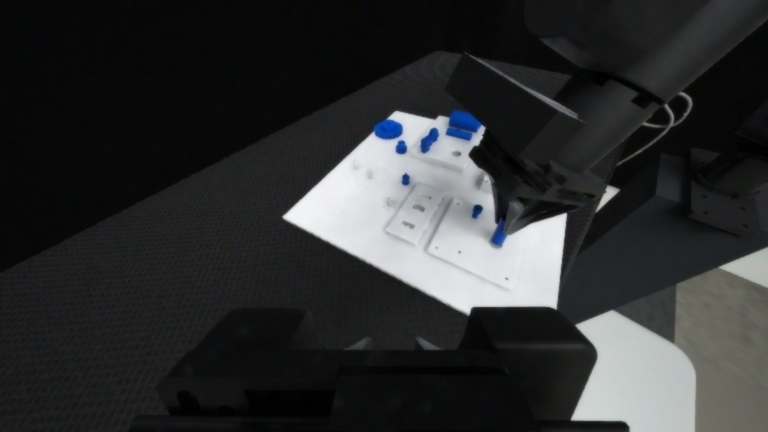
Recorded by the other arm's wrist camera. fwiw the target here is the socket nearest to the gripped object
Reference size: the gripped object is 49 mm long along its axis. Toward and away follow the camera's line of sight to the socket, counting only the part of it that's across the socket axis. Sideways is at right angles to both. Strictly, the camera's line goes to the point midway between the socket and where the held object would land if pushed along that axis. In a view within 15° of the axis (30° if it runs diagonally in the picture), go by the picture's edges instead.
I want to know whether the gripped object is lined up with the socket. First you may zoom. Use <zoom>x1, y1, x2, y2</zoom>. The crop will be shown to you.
<zoom>450, 190, 550, 290</zoom>
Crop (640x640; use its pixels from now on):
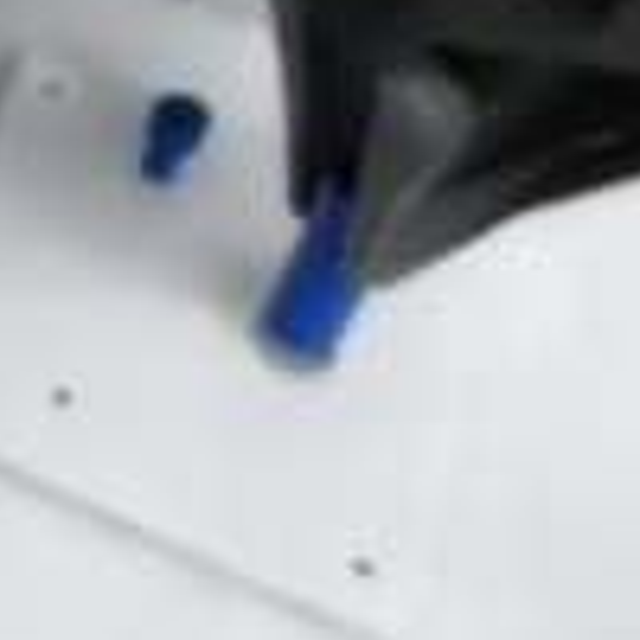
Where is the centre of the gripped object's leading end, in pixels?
[302, 323]
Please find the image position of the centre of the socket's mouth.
[293, 338]
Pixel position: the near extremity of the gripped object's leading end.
[285, 350]
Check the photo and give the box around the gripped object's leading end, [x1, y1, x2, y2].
[261, 291, 343, 356]
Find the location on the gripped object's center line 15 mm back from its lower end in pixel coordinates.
[323, 284]
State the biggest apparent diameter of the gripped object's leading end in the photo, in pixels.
85
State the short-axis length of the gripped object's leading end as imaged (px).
61
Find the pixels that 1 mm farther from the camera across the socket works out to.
3.7
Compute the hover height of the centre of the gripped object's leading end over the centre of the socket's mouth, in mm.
5.0
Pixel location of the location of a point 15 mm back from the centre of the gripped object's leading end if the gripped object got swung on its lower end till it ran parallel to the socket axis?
[328, 283]
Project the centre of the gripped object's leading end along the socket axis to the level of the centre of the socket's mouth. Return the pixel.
[293, 336]
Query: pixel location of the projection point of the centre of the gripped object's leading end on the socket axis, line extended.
[301, 325]
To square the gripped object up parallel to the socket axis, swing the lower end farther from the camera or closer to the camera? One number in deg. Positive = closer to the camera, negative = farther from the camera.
3
